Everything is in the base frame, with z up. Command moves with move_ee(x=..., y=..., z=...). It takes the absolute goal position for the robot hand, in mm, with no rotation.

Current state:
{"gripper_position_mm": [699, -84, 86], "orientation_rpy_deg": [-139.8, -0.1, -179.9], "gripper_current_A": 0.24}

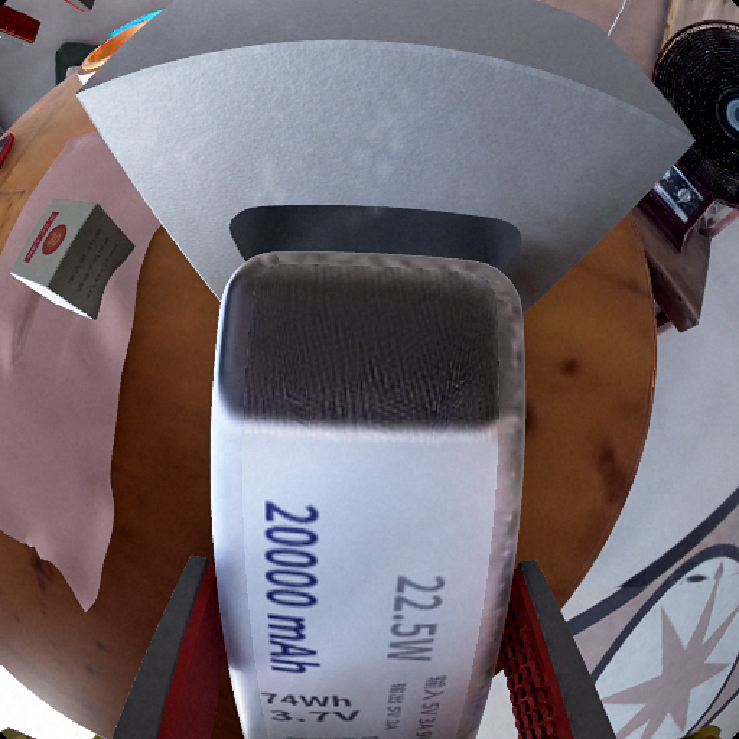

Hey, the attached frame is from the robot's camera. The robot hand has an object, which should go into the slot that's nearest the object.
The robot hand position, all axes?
[699, -84, 86]
